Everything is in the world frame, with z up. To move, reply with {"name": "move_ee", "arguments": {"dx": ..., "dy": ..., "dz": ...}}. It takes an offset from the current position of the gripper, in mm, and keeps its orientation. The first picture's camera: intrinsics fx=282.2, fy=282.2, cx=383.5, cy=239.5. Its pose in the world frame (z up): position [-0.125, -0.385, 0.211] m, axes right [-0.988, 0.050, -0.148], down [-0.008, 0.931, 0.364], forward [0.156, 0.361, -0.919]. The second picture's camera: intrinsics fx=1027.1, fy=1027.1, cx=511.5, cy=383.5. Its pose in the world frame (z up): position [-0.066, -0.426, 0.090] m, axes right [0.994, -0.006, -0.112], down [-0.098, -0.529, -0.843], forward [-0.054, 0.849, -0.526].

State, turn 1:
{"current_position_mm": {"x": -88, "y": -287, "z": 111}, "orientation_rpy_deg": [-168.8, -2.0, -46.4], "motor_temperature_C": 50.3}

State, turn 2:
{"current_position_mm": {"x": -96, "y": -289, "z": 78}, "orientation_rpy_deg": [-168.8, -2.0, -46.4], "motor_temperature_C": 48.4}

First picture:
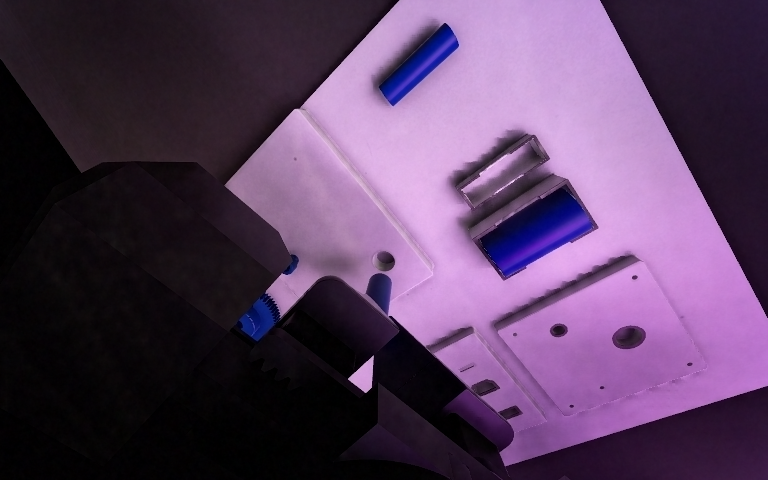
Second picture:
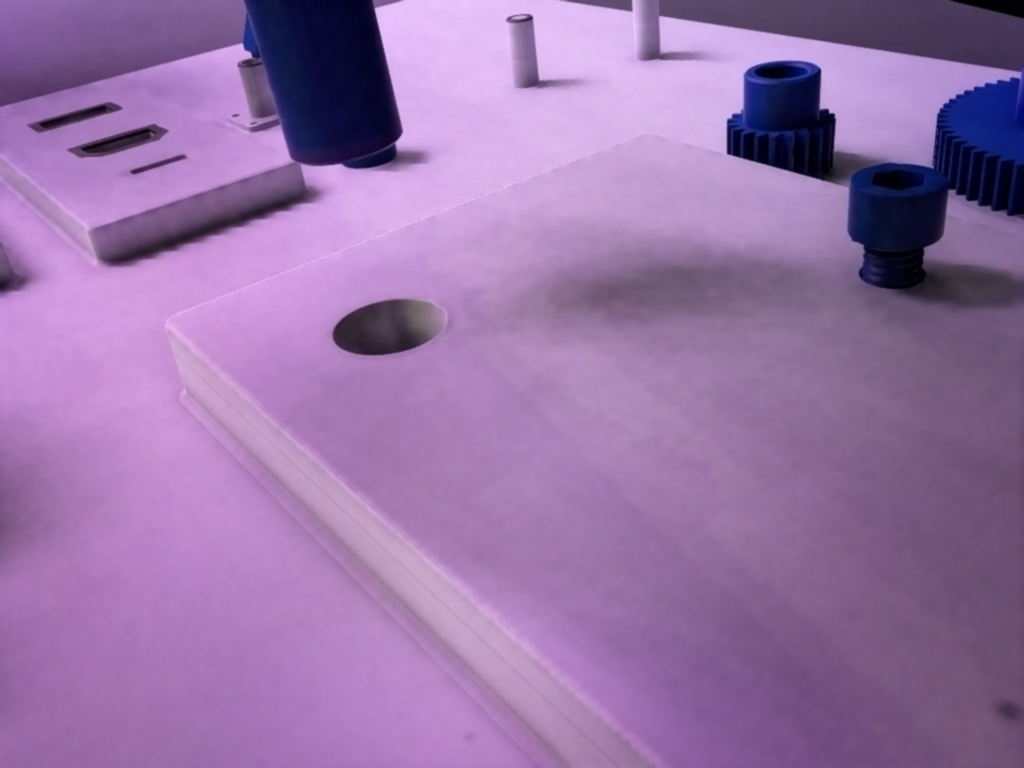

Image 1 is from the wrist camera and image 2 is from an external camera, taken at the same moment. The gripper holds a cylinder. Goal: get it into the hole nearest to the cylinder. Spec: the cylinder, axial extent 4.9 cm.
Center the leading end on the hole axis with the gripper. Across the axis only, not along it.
{"name": "move_ee", "arguments": {"dx": 2, "dy": -3, "dz": 0}}

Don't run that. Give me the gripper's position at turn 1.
{"x": -88, "y": -287, "z": 111}

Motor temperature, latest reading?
48.4 C

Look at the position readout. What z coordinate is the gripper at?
78 mm
